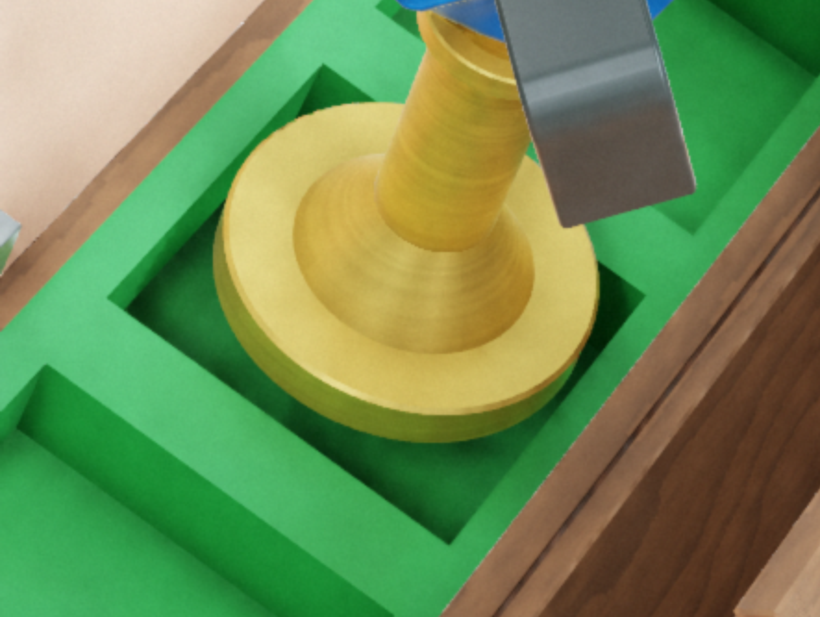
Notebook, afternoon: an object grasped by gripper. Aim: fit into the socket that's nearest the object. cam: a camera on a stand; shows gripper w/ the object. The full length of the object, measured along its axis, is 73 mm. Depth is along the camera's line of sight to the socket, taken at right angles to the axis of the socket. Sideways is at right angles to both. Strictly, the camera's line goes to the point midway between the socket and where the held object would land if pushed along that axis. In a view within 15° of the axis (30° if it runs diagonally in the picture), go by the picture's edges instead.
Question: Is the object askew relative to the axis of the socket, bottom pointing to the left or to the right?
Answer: right
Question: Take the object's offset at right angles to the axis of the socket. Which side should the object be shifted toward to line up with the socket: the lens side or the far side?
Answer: the lens side
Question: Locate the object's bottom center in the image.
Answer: [400, 286]
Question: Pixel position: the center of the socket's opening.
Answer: [384, 296]
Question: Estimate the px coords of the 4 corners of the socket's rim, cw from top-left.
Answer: [322, 60], [648, 295], [450, 548], [103, 298]
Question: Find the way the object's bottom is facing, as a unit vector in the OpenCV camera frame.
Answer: [-0.29, 0.58, 0.76]
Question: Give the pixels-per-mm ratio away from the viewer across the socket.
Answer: 7.4
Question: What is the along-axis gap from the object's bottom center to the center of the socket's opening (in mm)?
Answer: 2.0
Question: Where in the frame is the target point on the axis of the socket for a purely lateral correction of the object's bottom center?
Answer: [390, 285]
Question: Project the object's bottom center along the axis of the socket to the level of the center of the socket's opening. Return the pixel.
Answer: [394, 296]
